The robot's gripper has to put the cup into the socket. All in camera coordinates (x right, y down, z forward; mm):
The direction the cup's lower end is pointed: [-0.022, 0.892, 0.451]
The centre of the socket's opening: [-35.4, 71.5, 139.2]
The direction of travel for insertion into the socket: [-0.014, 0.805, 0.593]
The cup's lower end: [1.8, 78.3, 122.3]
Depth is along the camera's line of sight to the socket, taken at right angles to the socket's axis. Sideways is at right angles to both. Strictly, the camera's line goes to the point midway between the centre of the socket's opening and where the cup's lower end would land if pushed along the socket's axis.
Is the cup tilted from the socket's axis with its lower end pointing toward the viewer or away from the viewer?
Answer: Toward

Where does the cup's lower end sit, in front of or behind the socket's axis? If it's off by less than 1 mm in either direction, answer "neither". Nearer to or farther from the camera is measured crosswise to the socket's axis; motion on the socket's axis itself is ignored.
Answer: In front

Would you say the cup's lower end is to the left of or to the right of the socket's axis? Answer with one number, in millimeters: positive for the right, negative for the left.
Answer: +32

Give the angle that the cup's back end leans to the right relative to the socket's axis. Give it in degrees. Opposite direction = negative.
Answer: +3
